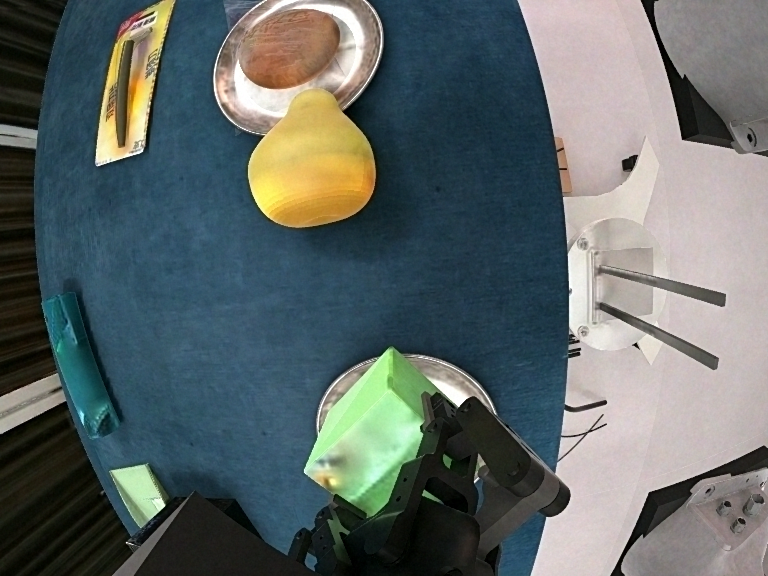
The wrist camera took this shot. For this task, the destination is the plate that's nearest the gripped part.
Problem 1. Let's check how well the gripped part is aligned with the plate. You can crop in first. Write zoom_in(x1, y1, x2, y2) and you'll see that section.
zoom_in(170, 136, 610, 576)
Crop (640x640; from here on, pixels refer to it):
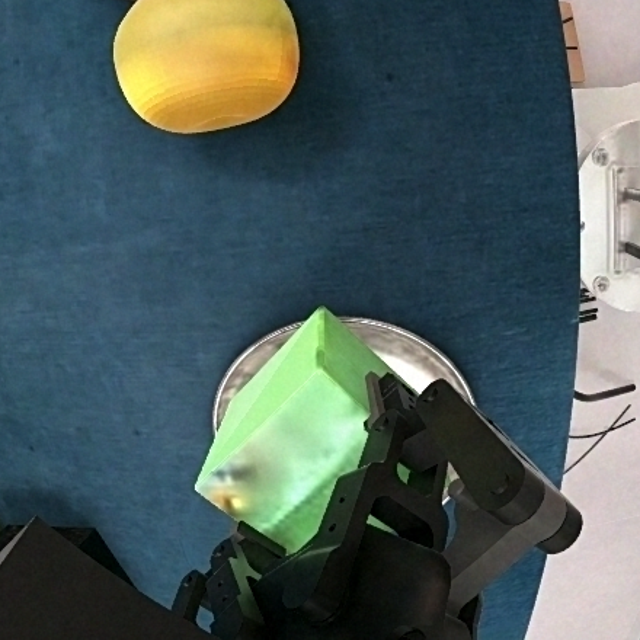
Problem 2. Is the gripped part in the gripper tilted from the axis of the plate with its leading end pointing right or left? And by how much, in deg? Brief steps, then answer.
Leading end at (326, 400)
50 mm back along its center line: (328, 461)
If it were straight, that would be at (311, 461)
The difference has a component of 16.9 px right
At about 2.61 px/mm, that's 16.9 / 2.61 = 6.5 mm
Its back end leans asin(6.5 / 50) = 7° that way, so its leading end points left
=> 7° left
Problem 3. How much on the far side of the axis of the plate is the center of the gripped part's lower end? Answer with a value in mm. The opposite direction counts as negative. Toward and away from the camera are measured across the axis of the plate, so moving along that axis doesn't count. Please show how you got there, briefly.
Leading end at (326, 400), plate at (343, 443)
Gap along the axis ≈ 7.0 mm
Pushed straight in, it lands at (328, 393)
Its miss has a component of 46.1 px to the near side
Scale that way ≈ 1.67 px/mm
Offset = 46.1 / 1.67 = 27.6 mm
=> -27.6
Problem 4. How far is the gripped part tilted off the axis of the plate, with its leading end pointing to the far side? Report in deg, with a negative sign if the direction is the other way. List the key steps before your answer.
Leading end at (326, 400)
50 mm back along its center line: (328, 461)
If it were straight, that would be at (311, 461)
The difference has a component of 2.8 px to the near side
At about 2.01 px/mm, that's 2.8 / 2.01 = 1.4 mm
Its back end leans asin(1.4 / 50) = 2° that way, so its leading end points to the far side
=> +2
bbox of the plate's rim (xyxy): [217, 323, 474, 534]
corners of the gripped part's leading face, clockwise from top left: (224, 396), (322, 304), (427, 399), (329, 479)
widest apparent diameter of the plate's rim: 258 px
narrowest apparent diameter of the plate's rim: 210 px
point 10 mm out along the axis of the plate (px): (341, 454)
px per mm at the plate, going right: 2.0
